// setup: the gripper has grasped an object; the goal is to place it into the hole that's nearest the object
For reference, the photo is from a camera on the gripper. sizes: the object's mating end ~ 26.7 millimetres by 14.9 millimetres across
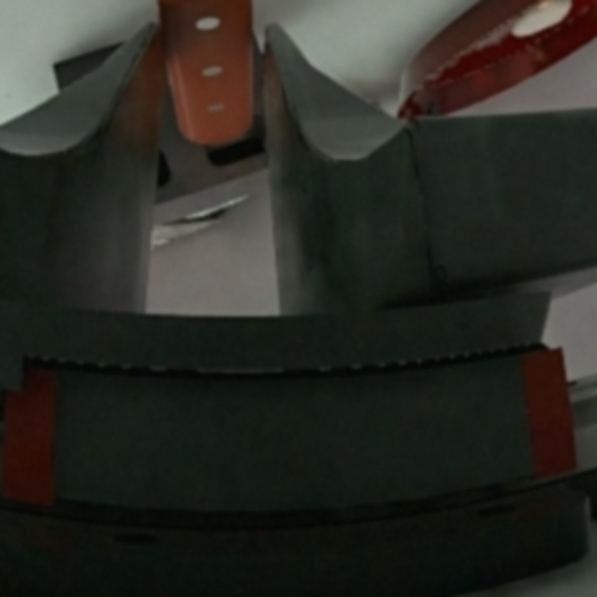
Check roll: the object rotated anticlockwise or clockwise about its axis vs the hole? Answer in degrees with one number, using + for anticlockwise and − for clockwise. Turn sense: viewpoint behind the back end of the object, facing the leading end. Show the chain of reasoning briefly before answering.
Across its leading end, its midline runs from x=200, y=127 to x=231, y=122
Matched to the hole, that would run from x=200, y=129 to x=230, y=119
So it's rolled about 9° clockwise
Final answer: -9
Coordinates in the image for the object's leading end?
x=215, y=124
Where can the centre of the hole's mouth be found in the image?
x=238, y=140
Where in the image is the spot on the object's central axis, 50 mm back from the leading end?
x=210, y=77
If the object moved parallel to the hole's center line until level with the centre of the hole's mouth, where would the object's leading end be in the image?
x=217, y=139
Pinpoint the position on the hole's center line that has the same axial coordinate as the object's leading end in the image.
x=238, y=125
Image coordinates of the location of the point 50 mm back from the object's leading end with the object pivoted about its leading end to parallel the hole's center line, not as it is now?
x=211, y=78
